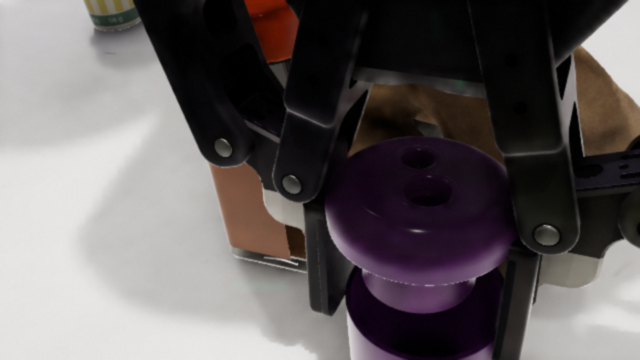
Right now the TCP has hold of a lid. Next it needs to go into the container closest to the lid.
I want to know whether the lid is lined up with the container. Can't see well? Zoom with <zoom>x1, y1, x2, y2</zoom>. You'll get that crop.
<zoom>260, 20, 600, 360</zoom>
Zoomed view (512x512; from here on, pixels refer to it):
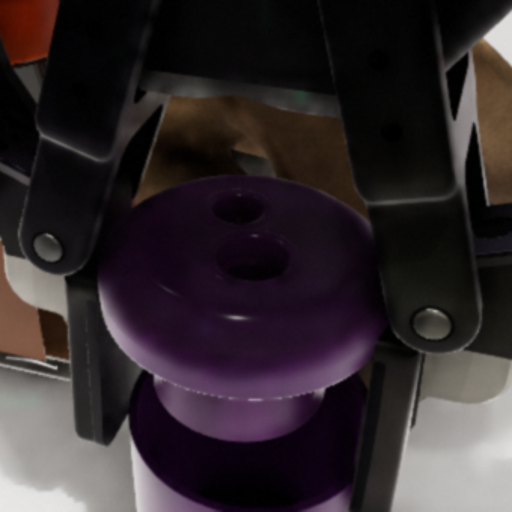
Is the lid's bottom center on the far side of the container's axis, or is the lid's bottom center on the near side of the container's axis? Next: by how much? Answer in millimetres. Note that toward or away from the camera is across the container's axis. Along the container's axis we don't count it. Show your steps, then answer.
Bottom at (238, 377), container at (250, 409)
Gap along the axis ≈ 6.3 mm
Pushed straight in, it lands at (237, 401)
Its miss has a component of 7.7 px to the far side
Scale that way ≈ 4.43 px/mm
Offset = 7.7 / 4.43 = 1.7 mm
So: far side, 1.7 mm
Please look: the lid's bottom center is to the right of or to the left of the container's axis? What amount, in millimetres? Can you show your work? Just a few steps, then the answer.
Bottom at (238, 377), container at (250, 409)
Gap along the axis ≈ 6.3 mm
Pushed straight in, it lands at (237, 401)
Its miss has a component of 13.0 px left
Scale that way ≈ 5.79 px/mm
Offset = 13.0 / 5.79 = 2.2 mm
So: left, 2.2 mm
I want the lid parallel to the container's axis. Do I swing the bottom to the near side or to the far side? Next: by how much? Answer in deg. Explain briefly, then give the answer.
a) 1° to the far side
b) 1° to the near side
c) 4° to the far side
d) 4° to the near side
Bottom at (238, 377)
30 mm back along its center line: (246, 235)
If it were straight, that would be at (241, 243)
The difference has a component of 8.6 px to the far side
At about 4.22 px/mm, that's 8.6 / 4.22 = 2.0 mm
Its upper end leans asin(2.0 / 30) = 4° that way, so its bottom points to the near side
So: c
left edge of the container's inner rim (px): (137, 403)
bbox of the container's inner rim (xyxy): [137, 329, 367, 508]
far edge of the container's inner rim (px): (252, 328)
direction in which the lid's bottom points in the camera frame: [0.05, 0.81, 0.59]
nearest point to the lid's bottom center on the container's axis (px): (251, 385)
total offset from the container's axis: 2.8 mm
